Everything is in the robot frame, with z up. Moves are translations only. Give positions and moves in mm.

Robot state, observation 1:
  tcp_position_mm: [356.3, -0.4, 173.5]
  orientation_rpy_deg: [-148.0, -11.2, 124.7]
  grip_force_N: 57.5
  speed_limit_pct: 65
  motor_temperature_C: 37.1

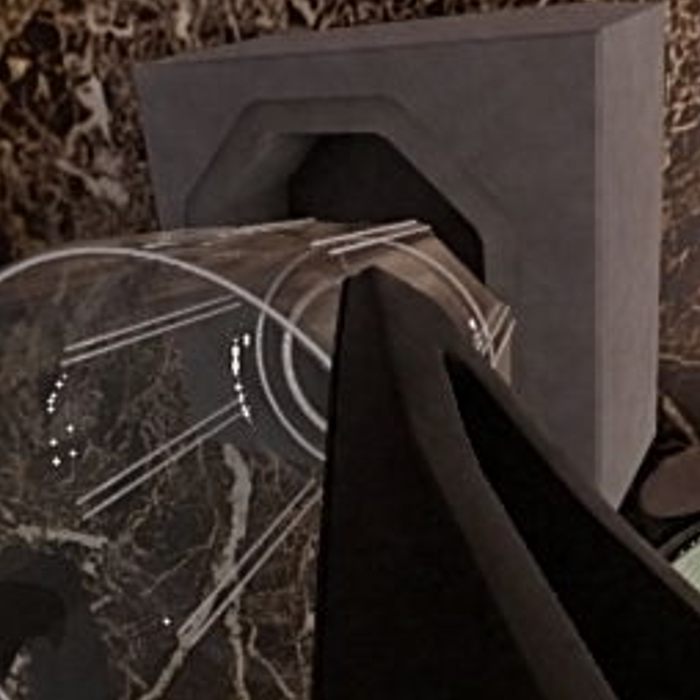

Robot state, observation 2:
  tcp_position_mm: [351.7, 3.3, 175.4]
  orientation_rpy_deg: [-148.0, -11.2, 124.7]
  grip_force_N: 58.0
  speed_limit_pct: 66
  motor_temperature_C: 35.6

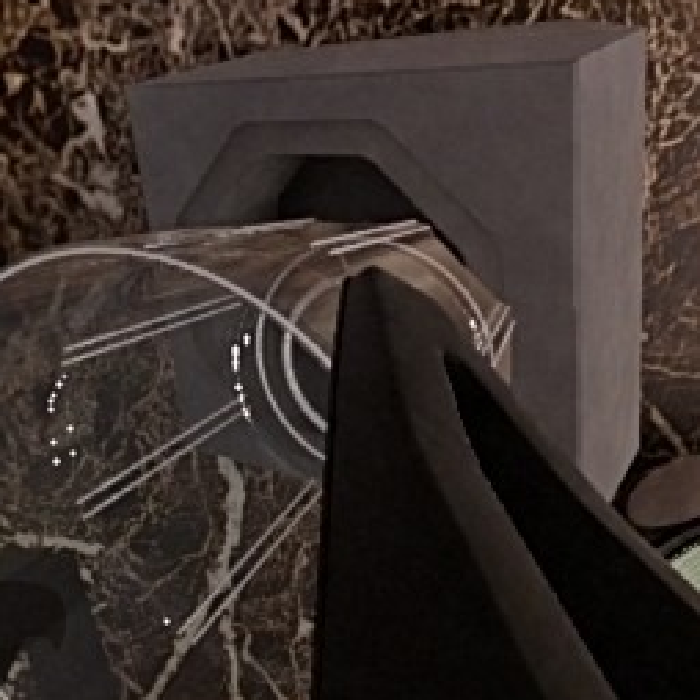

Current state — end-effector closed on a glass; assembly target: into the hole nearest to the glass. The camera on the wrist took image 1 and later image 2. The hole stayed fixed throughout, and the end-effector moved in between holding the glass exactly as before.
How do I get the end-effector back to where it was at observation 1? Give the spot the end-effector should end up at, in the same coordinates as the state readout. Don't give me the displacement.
[356.3, -0.4, 173.5]
